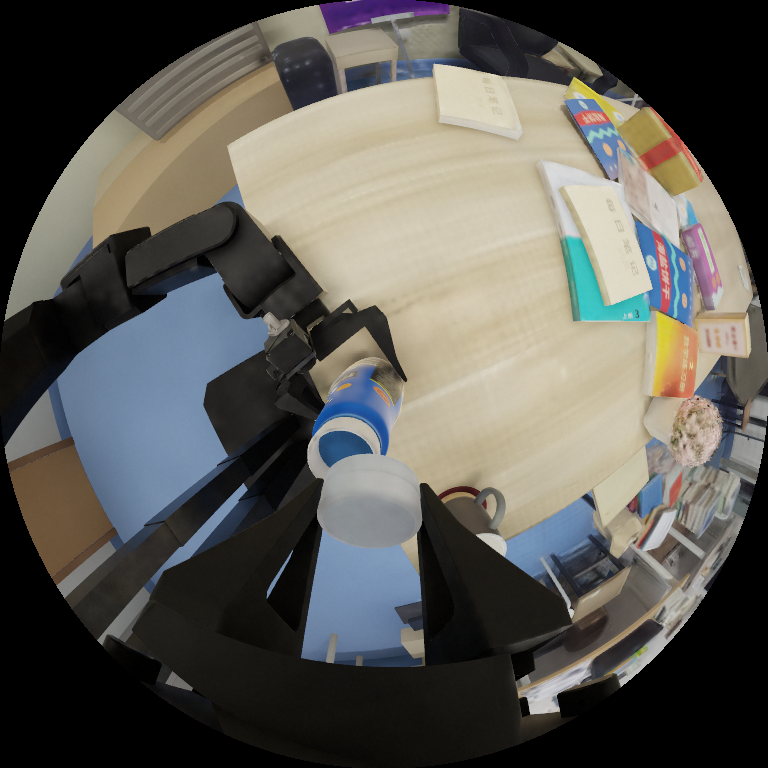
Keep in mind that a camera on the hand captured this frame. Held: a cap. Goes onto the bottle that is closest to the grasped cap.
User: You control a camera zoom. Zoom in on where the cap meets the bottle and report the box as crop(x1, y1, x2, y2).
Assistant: crop(220, 340, 480, 600)
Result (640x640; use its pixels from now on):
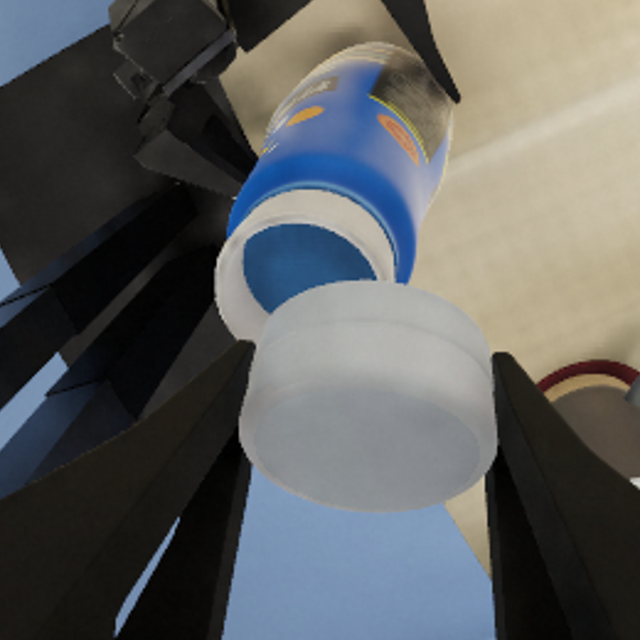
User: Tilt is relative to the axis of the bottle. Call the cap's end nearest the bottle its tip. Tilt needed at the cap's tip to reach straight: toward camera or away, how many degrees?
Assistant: Away, 17°
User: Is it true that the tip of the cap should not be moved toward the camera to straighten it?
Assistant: Yes
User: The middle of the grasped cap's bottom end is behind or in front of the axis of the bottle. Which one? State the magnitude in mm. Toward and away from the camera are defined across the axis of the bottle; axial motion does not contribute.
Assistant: Behind, 4 mm
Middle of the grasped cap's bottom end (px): [373, 363]
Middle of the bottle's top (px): [301, 297]
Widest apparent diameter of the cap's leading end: 233 px
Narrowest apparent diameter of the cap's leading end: 151 px
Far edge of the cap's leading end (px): [352, 428]
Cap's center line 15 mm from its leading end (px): [368, 431]
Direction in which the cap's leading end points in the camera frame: [0.02, -0.44, 0.90]
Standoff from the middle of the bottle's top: 12 mm
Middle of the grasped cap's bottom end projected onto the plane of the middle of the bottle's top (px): [376, 333]
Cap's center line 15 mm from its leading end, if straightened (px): [369, 411]
